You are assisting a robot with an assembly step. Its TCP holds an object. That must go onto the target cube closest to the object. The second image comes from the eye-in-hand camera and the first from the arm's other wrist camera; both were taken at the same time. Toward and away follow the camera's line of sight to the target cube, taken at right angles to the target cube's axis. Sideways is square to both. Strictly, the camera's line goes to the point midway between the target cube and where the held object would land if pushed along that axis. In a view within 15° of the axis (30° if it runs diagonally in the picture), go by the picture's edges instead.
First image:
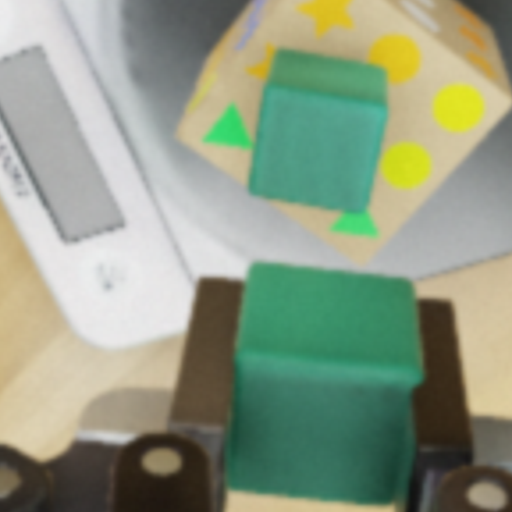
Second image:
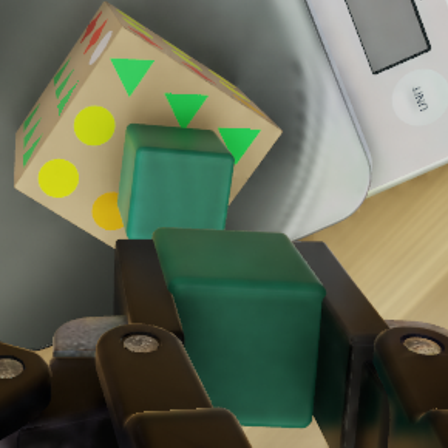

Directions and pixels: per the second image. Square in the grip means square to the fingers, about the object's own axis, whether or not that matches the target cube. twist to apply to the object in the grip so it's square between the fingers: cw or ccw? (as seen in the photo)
ccw

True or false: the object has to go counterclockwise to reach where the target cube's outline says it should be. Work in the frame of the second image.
False.

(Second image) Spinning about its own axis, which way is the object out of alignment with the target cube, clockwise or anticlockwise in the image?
It's out anticlockwise.

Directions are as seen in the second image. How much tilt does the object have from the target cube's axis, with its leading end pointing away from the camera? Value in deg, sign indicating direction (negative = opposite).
+2

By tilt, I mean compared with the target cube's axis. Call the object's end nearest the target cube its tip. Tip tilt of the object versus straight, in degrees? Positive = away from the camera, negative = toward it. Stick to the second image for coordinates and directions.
+2°

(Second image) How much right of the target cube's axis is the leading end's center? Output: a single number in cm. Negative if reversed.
-0.21

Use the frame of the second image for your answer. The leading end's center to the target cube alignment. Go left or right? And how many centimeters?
Right, 0.21 cm

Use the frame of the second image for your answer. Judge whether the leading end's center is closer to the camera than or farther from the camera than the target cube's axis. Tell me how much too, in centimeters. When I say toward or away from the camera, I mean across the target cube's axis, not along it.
Closer, 0.53 cm

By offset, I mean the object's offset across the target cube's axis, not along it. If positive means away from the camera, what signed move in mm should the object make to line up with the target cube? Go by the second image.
+5.3 mm
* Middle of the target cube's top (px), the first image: (316, 153)
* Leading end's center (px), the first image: (322, 333)
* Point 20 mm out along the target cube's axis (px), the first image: (311, 197)
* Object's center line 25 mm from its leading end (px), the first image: (319, 436)
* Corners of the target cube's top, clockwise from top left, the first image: (264, 85), (389, 108), (365, 218), (246, 197)
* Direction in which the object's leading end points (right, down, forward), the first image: [0.03, -0.50, 0.86]
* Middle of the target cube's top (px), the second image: (181, 199)
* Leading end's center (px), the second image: (214, 290)
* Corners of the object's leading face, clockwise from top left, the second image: (151, 223), (288, 229), (274, 355), (142, 349)
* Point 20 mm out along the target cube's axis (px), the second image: (195, 229)
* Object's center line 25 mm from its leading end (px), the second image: (242, 357)
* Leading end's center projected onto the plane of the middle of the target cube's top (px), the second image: (165, 185)
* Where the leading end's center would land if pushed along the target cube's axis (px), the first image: (335, 172)

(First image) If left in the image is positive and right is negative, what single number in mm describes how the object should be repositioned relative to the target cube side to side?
+4.2 mm

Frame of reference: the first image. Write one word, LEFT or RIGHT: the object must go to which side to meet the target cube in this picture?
LEFT

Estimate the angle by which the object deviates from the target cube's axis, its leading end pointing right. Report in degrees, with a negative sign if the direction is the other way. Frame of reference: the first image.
-2

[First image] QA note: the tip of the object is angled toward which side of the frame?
Left
